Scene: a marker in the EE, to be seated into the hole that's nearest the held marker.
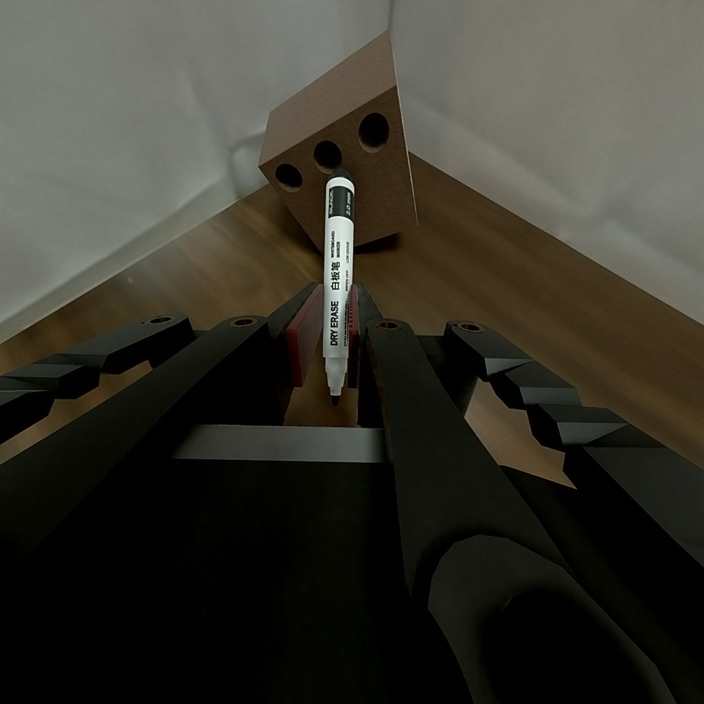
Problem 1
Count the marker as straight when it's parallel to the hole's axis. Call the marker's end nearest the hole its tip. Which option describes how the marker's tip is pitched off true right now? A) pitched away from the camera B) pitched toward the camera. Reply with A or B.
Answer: B
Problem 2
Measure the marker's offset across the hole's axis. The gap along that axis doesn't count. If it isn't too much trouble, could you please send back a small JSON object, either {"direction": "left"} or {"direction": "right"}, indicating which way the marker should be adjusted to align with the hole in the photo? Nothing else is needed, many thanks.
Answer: {"direction": "left"}
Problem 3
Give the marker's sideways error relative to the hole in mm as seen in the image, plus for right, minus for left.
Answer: +8 mm
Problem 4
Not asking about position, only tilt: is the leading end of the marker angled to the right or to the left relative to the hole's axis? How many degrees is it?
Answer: 1° left
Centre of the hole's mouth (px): [327, 158]
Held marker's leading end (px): [340, 175]
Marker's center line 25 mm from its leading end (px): [339, 217]
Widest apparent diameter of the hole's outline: 34 px
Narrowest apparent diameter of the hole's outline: 28 px
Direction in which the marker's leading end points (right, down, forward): [0.02, -1.00, 0.00]
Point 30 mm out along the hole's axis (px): [325, 192]
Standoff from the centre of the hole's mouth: 15 mm
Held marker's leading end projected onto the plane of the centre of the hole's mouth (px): [341, 159]
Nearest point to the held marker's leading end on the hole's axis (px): [326, 174]
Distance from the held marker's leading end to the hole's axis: 8 mm
